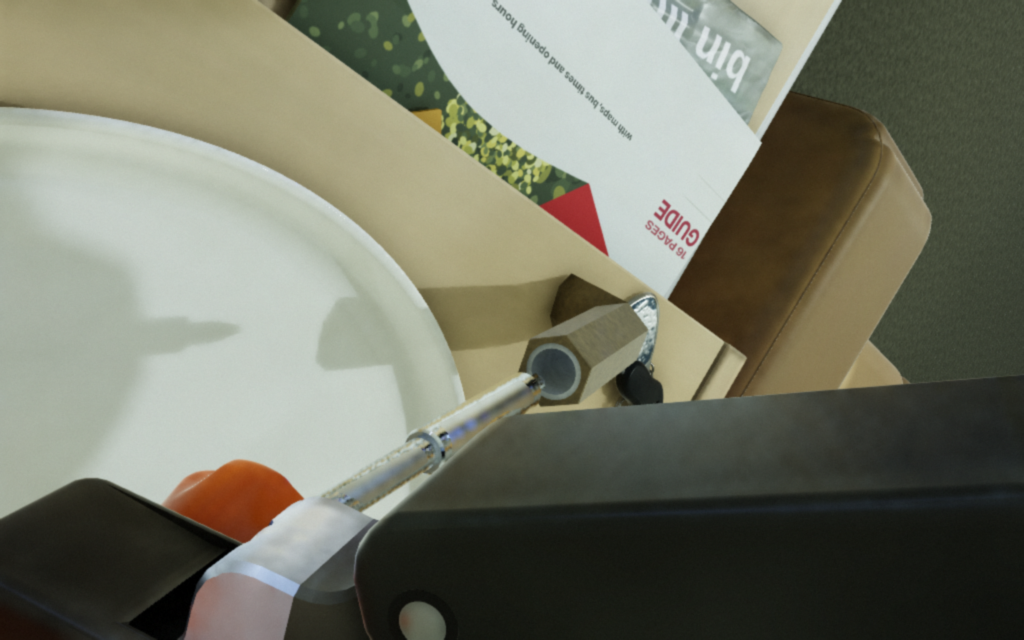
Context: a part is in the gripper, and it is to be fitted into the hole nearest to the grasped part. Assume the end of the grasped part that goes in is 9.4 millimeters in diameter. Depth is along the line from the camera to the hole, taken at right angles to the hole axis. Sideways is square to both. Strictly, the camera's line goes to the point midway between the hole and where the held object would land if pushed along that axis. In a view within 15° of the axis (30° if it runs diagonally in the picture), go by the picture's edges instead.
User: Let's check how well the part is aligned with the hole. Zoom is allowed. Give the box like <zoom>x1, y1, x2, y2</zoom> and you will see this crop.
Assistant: <zoom>470, 290, 630, 450</zoom>
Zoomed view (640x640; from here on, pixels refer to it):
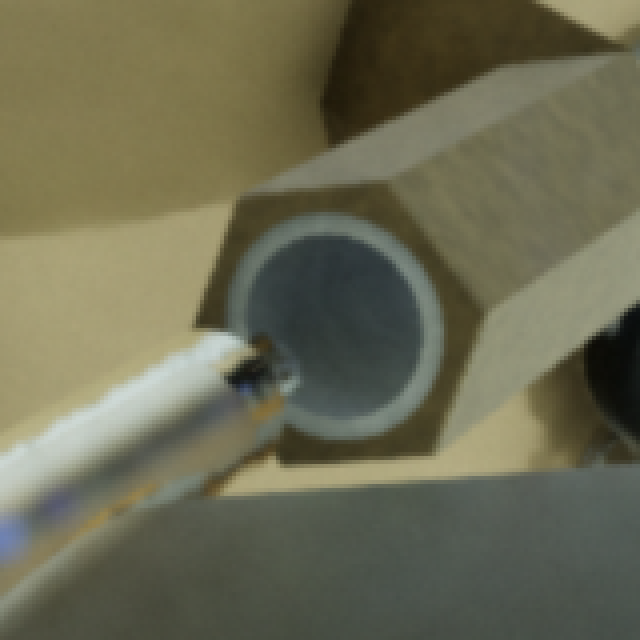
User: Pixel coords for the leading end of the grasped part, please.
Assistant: (289, 358)
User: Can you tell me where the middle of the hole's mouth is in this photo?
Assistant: (333, 326)
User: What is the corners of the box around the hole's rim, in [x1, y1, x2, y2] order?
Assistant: [245, 234, 422, 419]
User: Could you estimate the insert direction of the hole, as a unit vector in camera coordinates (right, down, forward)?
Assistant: [0.40, -0.16, 0.90]
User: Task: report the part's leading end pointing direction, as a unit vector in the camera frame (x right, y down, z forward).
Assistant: [0.43, -0.19, 0.88]
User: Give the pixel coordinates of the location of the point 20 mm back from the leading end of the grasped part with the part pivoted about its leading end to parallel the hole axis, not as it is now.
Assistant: (162, 436)
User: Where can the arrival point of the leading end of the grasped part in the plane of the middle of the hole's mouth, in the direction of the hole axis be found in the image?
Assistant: (393, 294)
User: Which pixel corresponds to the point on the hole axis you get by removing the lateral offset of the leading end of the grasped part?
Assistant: (225, 392)
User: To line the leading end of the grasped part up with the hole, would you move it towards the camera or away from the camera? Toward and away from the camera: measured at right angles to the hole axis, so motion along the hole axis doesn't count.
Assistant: Away
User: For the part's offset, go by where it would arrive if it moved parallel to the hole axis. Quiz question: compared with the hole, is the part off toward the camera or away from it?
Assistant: Toward it
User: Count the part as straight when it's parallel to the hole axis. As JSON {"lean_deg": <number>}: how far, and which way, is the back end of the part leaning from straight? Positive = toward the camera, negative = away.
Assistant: {"lean_deg": -2.7}
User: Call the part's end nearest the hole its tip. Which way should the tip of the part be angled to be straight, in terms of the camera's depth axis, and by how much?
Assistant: Away from the camera, 2.7°
